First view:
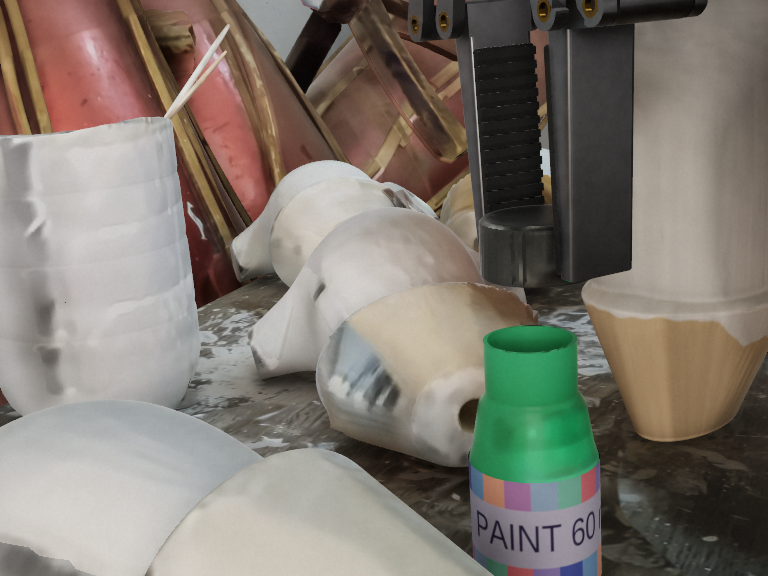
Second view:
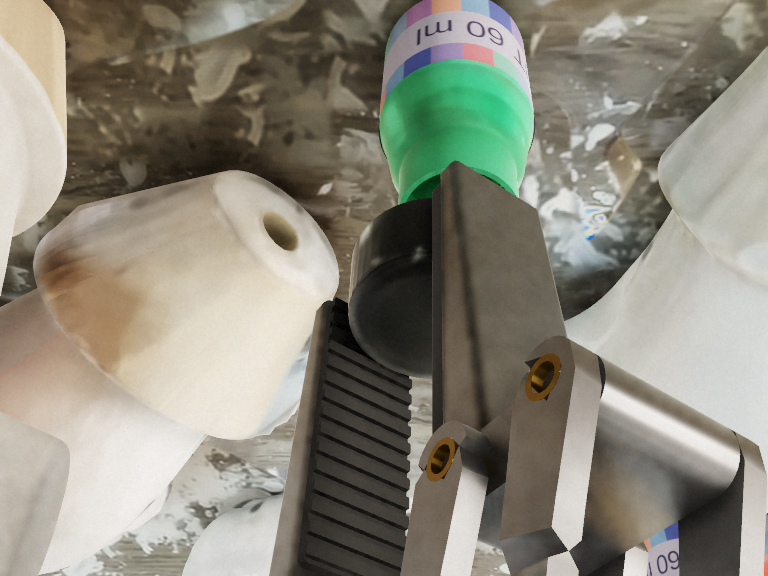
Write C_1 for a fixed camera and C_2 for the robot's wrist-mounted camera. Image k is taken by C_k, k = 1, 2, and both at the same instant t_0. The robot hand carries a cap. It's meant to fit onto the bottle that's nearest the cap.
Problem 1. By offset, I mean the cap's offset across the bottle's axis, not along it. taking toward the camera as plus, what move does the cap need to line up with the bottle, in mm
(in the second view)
-2 mm
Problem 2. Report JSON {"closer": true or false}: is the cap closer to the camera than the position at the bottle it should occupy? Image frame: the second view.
{"closer": true}
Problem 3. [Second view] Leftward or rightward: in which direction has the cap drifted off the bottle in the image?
Leftward
